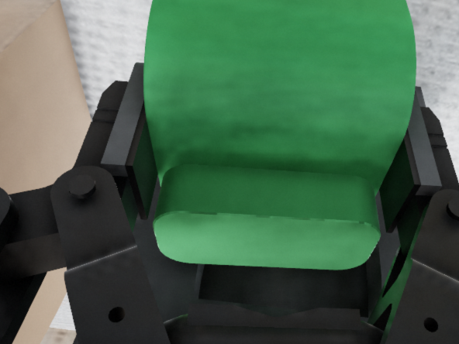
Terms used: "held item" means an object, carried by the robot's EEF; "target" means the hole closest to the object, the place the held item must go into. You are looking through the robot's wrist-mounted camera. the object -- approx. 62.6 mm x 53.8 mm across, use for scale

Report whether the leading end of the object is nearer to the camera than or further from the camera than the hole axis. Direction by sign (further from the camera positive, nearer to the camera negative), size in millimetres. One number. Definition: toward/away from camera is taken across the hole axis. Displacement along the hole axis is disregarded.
4.1

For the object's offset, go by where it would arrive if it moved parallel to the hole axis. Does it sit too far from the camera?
Yes.

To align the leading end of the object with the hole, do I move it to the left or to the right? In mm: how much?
11.9 mm right

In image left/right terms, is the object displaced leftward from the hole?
Yes

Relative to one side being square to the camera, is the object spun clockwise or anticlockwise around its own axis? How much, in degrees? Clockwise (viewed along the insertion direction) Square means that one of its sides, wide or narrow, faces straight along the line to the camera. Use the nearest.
4° anticlockwise

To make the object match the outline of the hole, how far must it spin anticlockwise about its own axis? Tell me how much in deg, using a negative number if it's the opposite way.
-4

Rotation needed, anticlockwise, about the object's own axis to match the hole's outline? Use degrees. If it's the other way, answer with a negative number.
-4

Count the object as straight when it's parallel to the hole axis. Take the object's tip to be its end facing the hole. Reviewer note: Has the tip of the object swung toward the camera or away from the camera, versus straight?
The tip has swung 5° away from the camera.

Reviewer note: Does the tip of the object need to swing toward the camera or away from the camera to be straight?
The tip needs to swing 5° toward the camera.
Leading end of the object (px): (266, 194)
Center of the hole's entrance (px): (293, 238)
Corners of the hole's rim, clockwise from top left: (219, 172), (373, 192), (385, 319), (189, 297)
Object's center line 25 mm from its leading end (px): (272, 146)
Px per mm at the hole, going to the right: 2.8
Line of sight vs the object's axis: 35°
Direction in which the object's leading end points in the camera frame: [-0.12, 0.60, 0.79]
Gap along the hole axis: 16.9 mm
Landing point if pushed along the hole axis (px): (262, 223)
